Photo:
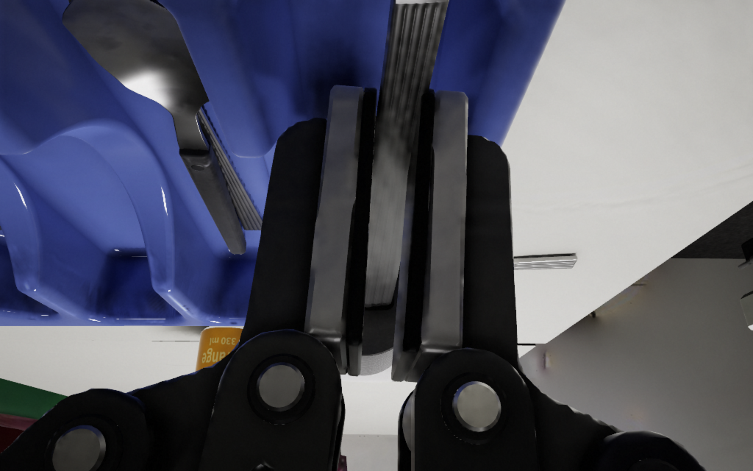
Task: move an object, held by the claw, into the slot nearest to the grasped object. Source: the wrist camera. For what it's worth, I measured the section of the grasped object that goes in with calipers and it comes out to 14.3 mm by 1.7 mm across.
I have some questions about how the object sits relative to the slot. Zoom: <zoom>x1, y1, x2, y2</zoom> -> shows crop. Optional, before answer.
<zoom>300, 240, 430, 370</zoom>
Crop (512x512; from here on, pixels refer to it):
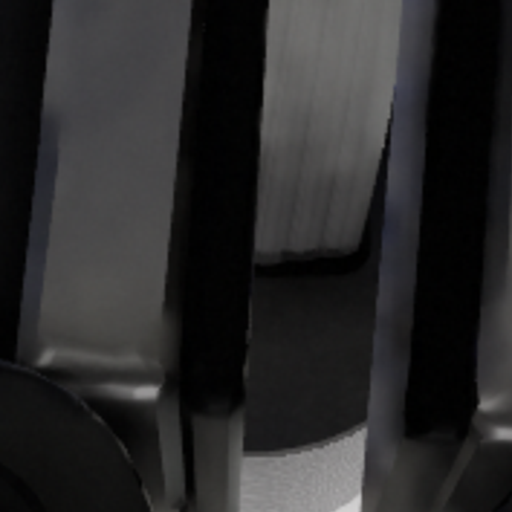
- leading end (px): [269, 258]
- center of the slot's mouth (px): [253, 237]
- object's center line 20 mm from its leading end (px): [282, 170]
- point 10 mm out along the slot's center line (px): [255, 197]
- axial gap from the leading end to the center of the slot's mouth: 1.2 mm
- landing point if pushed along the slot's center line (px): [269, 263]
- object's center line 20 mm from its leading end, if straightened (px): [276, 174]
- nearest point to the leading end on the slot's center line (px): [253, 232]
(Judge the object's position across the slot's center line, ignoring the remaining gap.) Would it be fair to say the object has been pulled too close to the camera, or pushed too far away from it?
pulled
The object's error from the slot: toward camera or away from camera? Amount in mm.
Toward camera, 2.0 mm.
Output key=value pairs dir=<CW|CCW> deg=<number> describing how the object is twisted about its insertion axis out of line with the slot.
dir=CCW deg=7
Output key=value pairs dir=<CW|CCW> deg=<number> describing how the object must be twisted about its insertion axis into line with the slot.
dir=CW deg=7
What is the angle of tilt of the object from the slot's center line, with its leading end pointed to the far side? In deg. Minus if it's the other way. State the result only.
-1
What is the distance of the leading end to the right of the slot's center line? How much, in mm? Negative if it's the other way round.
+1.4
